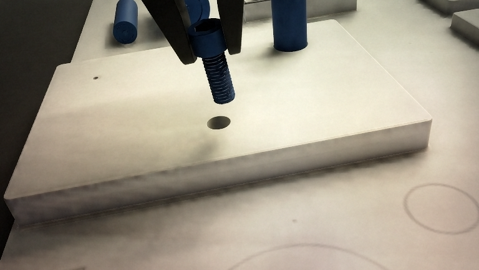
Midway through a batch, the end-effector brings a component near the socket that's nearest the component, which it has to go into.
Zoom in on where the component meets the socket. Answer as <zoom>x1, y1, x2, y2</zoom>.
<zoom>140, 30, 320, 210</zoom>
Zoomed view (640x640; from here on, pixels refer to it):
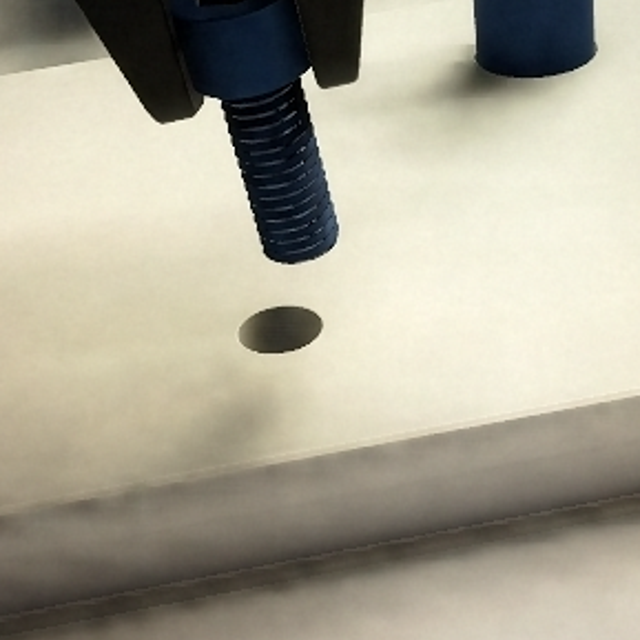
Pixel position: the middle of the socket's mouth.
(279, 328)
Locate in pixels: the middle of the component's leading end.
(302, 243)
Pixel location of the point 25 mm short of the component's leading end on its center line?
(241, 22)
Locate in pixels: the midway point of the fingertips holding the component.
(272, 94)
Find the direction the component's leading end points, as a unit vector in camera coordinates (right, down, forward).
[0.20, 0.76, 0.61]
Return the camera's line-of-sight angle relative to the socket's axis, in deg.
57°
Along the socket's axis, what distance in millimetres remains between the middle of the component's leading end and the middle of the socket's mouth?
11.3 mm
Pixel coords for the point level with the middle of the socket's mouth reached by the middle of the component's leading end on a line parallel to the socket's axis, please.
(315, 335)
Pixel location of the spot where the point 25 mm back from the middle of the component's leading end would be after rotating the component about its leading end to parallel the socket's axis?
(268, 11)
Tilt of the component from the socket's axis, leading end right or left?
right
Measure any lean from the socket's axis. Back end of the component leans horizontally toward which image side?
Left
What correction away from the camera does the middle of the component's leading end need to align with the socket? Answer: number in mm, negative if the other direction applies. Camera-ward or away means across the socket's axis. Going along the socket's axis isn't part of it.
2.3
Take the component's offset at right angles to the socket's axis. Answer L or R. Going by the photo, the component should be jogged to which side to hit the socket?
L
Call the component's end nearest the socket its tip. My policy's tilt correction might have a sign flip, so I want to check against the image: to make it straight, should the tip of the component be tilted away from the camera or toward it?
The tip should be tilted toward the camera.
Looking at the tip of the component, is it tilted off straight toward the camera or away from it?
Away
